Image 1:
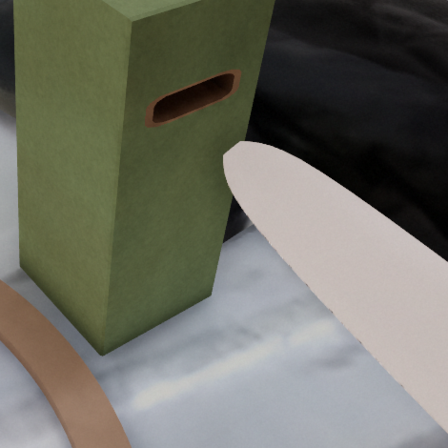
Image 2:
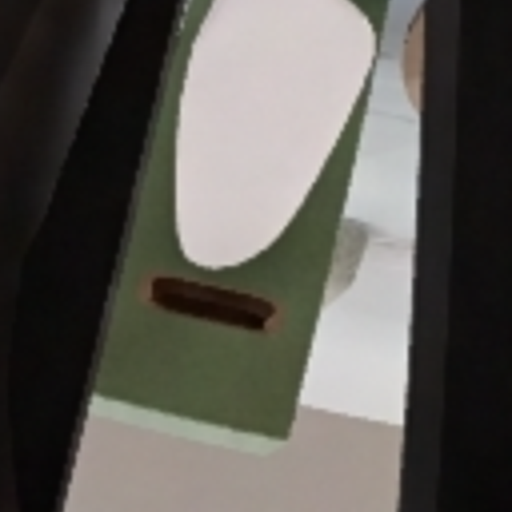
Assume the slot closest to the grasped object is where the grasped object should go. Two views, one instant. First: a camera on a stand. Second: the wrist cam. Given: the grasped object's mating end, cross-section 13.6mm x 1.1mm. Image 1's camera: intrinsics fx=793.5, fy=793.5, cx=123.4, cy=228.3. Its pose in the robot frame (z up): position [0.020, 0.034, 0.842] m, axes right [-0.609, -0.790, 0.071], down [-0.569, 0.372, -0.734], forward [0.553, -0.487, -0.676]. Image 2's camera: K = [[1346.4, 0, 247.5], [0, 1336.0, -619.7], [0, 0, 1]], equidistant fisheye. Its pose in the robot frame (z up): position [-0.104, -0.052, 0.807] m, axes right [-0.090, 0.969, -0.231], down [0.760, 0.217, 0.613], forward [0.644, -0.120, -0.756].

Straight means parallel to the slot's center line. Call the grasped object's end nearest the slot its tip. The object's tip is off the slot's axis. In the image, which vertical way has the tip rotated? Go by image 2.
Down
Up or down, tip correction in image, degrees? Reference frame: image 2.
Up 7°
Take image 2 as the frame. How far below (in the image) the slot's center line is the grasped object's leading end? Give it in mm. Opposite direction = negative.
-4
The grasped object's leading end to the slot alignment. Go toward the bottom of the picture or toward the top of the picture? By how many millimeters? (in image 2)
4 mm down
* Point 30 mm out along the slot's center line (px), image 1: (329, 196)
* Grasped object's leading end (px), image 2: (223, 263)
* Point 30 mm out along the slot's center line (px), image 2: (228, 263)
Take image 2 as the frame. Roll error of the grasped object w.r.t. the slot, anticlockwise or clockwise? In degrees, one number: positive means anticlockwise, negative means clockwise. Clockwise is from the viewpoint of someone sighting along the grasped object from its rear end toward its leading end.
25
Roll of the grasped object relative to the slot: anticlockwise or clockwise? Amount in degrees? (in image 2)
25° anticlockwise
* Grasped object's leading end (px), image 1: (232, 149)
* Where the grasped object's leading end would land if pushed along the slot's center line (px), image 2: (218, 276)
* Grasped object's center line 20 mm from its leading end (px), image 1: (321, 227)
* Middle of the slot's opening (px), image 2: (211, 303)
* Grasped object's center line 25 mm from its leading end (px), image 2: (241, 202)
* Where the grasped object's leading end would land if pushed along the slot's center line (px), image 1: (191, 118)
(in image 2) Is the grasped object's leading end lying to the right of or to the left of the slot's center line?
Right
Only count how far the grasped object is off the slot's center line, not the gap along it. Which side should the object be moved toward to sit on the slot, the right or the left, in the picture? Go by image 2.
left
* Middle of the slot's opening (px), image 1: (194, 97)
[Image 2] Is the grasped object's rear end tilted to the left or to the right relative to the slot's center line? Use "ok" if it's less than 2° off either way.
ok
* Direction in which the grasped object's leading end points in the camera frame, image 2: [-0.10, 0.83, 0.55]
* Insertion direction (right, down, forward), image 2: [-0.09, 0.76, 0.64]
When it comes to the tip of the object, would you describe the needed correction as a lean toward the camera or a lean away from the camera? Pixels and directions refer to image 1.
Away
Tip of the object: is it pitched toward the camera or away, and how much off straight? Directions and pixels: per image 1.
Toward, 5°
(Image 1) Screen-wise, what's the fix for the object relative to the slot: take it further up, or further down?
Take it further up on the screen.
